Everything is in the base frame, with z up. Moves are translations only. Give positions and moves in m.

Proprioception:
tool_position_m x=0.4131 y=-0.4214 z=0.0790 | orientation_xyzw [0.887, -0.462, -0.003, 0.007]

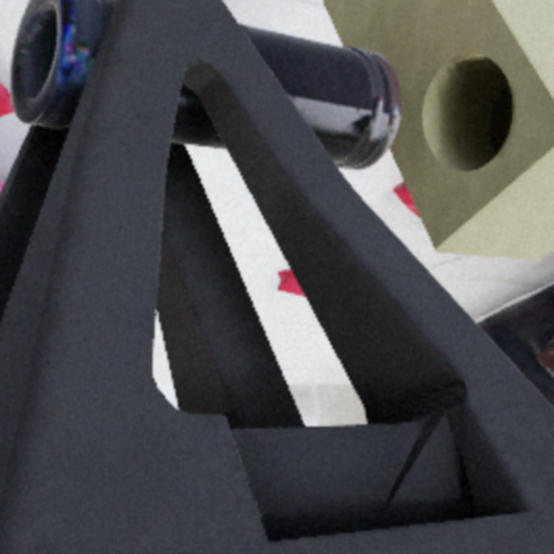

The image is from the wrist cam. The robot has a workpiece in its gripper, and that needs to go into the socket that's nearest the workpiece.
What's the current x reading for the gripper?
0.4131 m

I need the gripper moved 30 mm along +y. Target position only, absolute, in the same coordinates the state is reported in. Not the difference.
x=0.4131 y=-0.3914 z=0.0790
